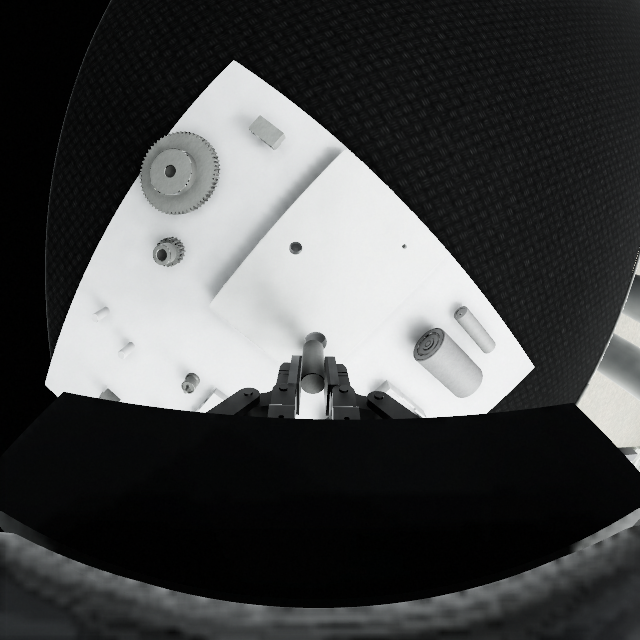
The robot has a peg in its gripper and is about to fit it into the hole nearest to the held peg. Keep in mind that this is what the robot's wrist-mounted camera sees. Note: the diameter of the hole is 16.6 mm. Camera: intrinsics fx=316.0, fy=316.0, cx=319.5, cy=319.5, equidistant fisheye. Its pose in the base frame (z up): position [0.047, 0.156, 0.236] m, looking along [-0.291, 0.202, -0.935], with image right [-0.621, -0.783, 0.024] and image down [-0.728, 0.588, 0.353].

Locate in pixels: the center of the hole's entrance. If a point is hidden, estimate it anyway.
(315, 342)
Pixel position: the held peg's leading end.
(313, 348)
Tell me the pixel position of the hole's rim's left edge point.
(304, 342)
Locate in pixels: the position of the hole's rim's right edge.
(326, 342)
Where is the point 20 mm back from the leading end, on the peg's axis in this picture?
(313, 361)
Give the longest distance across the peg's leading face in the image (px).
21 px
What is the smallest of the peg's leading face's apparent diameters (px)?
18 px
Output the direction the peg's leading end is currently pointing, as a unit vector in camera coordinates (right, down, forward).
[-0.01, -0.36, 0.93]
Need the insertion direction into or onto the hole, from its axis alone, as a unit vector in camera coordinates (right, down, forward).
[-0.02, -0.35, 0.94]
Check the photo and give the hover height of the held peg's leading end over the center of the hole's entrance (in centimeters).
0.09 cm
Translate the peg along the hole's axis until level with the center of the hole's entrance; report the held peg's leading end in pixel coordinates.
(313, 348)
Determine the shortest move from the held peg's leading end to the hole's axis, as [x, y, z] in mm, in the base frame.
[2.8, -4.6, 0.0]
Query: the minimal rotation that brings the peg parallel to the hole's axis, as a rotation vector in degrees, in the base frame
[1, 0, 0]
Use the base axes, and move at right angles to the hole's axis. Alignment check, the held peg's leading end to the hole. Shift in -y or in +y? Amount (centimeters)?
-y, 0.46 cm
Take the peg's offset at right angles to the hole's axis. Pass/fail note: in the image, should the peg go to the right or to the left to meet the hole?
To the right
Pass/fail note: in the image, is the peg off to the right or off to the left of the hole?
Off to the left
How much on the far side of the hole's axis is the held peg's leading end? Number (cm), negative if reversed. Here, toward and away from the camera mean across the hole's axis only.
+0.51
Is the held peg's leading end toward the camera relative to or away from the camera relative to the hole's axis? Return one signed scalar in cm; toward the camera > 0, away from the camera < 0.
-0.51
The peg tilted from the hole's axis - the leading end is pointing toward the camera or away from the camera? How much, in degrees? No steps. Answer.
toward, 0.7 degrees
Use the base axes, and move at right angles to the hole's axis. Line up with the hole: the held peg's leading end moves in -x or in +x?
+x
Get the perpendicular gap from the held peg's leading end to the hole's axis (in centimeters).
0.54 cm
